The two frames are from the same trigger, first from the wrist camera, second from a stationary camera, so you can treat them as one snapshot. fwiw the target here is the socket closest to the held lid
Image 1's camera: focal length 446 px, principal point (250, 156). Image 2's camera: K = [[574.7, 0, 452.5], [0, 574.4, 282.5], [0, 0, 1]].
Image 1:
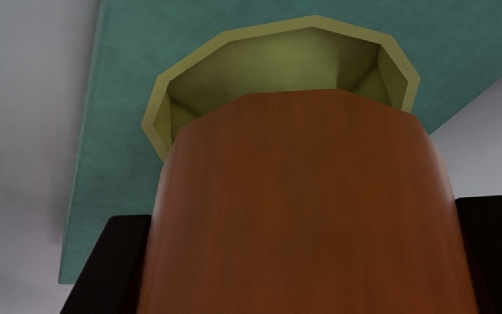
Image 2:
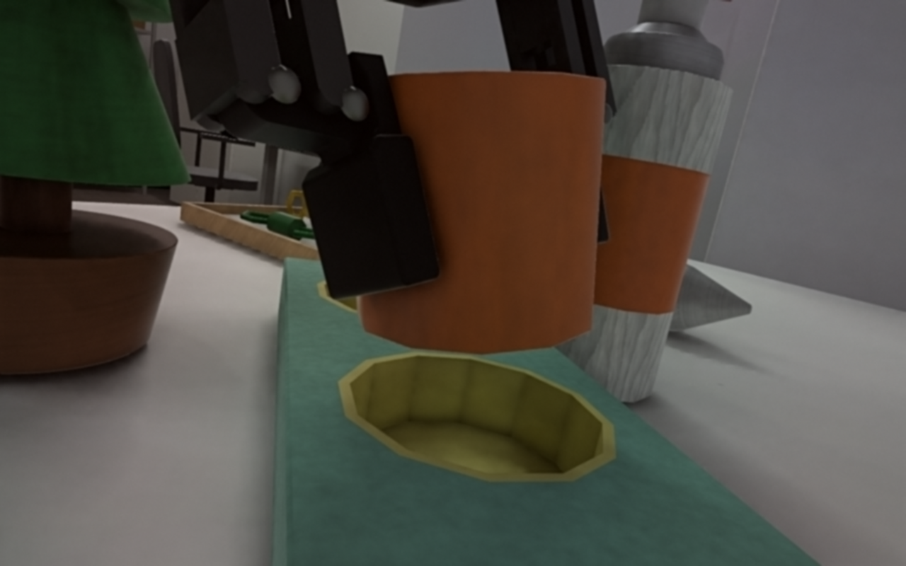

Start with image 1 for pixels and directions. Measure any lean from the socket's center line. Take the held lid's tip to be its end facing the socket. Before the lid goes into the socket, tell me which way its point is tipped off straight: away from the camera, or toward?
Away

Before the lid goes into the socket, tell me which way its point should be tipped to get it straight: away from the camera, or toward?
Toward

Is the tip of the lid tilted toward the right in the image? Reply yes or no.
yes

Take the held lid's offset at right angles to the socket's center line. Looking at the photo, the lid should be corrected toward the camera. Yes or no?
No

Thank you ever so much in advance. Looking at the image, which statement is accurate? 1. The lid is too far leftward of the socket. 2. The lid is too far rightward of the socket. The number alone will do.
2

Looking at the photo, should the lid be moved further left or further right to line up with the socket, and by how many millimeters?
Further left, 1 mm
